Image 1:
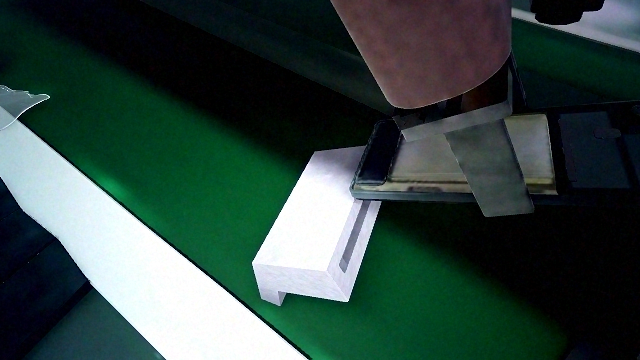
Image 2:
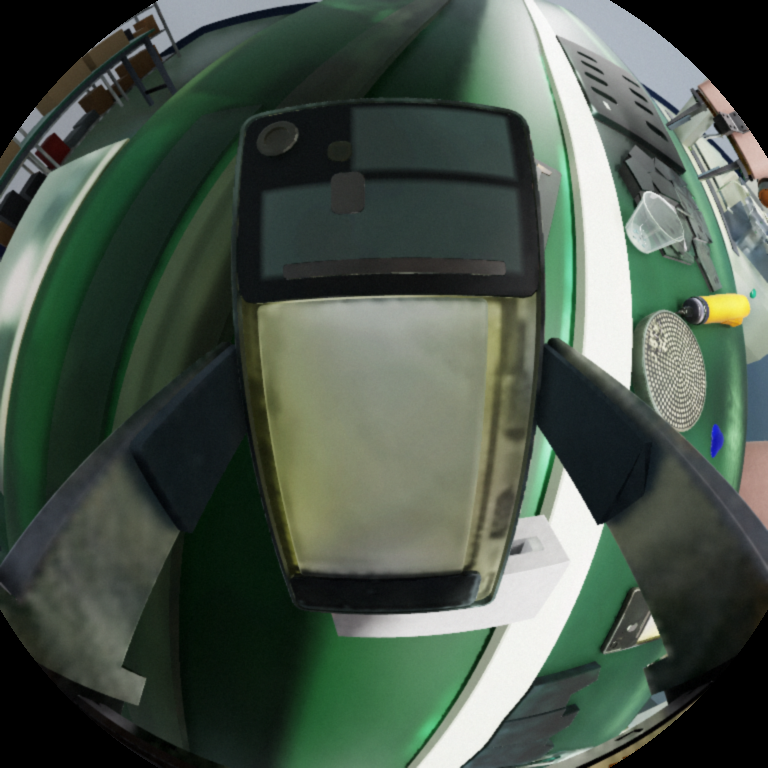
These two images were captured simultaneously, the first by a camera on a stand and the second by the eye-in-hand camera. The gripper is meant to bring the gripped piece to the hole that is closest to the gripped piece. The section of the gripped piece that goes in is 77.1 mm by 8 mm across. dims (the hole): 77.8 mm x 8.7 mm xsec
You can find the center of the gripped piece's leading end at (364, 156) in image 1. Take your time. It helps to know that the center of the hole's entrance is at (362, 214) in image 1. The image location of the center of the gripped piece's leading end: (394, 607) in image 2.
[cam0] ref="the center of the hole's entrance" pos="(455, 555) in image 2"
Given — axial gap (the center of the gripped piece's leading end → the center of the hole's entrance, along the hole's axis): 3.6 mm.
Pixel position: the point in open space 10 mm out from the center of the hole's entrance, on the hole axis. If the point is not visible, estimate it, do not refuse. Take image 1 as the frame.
(375, 214)
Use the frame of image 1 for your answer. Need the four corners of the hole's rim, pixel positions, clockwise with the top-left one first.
(374, 172), (378, 180), (347, 265), (342, 257)
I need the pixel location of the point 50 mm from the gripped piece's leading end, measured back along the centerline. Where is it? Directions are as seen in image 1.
(438, 154)
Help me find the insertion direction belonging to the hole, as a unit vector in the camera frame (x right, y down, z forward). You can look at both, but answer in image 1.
[-0.84, 0.05, 0.55]
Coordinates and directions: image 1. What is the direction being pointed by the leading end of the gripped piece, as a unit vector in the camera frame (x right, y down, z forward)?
[-0.88, -0.01, 0.47]
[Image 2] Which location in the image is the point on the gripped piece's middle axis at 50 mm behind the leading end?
(393, 511)
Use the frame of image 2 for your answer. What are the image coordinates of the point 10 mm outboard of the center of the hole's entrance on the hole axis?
(458, 541)
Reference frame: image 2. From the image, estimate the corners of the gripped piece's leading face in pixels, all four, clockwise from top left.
(302, 596), (485, 591), (490, 606), (298, 611)
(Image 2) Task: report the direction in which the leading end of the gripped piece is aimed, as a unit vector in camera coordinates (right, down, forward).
[0.02, 0.97, 0.24]
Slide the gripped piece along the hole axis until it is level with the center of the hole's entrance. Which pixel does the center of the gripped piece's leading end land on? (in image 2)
(394, 611)
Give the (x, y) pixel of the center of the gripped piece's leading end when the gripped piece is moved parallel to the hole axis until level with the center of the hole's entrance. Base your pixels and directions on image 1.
(359, 157)
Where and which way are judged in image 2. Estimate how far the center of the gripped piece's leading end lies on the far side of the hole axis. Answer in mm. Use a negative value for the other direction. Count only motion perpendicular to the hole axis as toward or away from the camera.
-34.7
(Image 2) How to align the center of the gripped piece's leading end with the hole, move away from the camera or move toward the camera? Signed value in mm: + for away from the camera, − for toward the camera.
34.7
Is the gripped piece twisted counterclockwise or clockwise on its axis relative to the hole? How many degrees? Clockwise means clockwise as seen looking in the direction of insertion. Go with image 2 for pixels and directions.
0°
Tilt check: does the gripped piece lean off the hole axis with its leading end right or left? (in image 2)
Right
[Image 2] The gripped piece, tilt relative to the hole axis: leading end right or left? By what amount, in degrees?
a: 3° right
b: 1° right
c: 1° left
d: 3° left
a
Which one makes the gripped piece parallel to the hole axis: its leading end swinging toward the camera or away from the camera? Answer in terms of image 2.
Away
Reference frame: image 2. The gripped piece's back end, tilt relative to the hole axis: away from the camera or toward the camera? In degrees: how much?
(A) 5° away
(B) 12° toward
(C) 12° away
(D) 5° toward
A
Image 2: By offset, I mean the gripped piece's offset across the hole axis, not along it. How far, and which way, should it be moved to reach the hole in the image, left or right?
21.4 mm right
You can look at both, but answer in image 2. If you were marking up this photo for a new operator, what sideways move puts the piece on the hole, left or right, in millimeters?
Right, 21.4 mm
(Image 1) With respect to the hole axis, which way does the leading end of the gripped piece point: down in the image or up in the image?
Up
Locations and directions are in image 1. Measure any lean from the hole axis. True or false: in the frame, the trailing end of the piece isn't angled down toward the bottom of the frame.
False
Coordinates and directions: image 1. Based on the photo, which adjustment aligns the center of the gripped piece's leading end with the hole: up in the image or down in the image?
Down
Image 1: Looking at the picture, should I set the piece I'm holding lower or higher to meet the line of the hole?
lower
